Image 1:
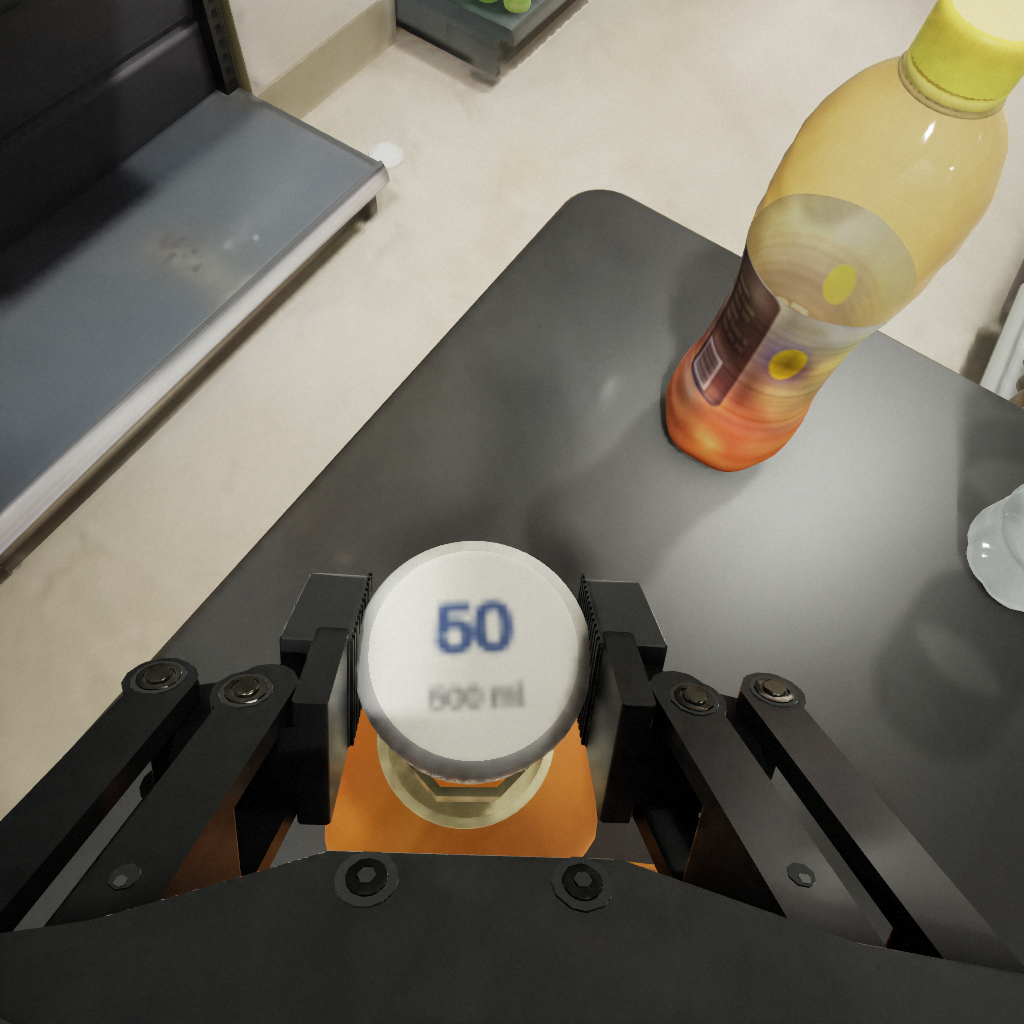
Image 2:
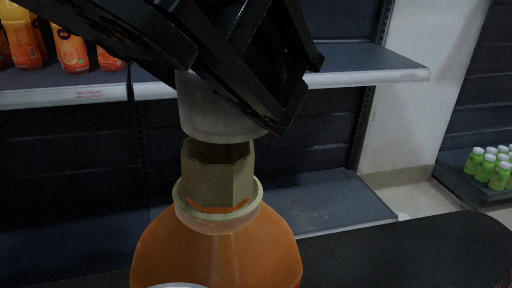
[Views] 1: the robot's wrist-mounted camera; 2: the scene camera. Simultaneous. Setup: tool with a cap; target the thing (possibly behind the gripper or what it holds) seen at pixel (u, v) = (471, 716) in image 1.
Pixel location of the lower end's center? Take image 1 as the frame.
[472, 675]
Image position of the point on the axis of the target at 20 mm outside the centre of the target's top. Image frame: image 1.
[476, 693]
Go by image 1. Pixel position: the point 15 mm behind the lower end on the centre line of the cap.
[473, 658]
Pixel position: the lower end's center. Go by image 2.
[228, 120]
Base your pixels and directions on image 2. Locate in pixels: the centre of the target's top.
[218, 146]
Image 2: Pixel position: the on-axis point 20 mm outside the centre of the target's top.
[218, 92]
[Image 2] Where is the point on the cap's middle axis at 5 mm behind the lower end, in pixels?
[227, 106]
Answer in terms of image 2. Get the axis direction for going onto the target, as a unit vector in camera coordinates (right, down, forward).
[-0.05, 0.87, 0.50]
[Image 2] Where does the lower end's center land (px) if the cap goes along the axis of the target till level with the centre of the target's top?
[228, 141]
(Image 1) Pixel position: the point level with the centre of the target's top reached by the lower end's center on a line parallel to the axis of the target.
[469, 685]
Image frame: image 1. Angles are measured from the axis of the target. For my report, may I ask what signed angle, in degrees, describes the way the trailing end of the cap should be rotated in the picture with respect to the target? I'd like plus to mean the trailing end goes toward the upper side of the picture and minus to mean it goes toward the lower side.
+3°
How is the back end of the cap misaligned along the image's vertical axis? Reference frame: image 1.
Tilted down
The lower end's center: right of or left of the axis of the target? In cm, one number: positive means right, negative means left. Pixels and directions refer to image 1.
0.0
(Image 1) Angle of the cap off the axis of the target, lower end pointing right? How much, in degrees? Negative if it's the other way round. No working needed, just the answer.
1
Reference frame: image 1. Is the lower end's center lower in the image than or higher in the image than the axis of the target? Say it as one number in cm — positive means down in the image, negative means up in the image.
-0.5
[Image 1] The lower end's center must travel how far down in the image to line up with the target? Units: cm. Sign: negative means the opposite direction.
0.5
